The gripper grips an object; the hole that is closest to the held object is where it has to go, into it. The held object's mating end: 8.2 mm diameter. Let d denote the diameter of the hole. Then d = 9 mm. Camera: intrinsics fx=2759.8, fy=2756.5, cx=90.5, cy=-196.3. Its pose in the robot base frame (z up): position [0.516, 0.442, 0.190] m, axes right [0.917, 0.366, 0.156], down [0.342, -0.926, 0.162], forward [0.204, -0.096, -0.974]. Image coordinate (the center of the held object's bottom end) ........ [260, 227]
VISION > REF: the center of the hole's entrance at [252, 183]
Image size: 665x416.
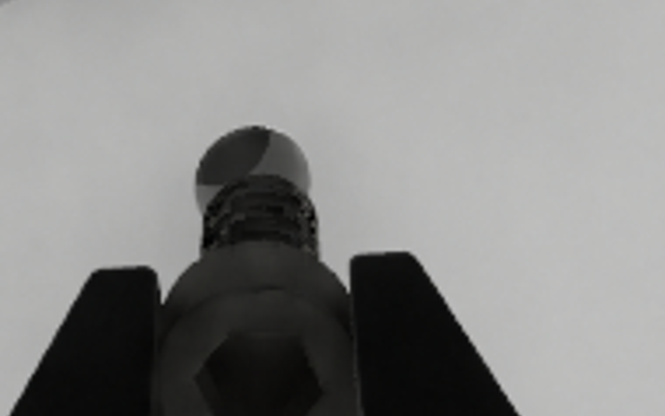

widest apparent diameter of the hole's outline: 116 px
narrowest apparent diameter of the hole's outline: 108 px
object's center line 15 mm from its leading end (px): [259, 305]
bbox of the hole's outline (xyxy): [195, 127, 309, 239]
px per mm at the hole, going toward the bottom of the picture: 12.4
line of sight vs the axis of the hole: 21°
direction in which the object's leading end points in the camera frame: [0.06, -0.18, 0.98]
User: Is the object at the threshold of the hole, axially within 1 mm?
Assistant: no
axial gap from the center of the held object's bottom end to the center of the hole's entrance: 19 mm
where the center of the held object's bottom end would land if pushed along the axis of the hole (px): [206, 149]
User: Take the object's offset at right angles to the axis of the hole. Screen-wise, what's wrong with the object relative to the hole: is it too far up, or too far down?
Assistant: It's too far up on the screen.
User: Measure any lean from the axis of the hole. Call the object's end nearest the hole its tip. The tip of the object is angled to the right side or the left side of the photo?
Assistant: It is angled to the right side.
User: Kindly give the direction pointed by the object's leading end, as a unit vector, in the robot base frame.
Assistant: [0.20, 0.10, -0.98]
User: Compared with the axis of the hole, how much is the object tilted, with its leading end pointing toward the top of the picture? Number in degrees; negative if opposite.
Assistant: 1
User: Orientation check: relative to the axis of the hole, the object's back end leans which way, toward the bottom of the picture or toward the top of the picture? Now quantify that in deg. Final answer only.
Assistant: down, 1°
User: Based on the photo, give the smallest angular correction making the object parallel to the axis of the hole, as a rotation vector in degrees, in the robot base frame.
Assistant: [-6, 11, 0]
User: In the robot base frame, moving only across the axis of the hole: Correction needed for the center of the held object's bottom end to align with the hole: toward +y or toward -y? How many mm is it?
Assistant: -y, 1 mm
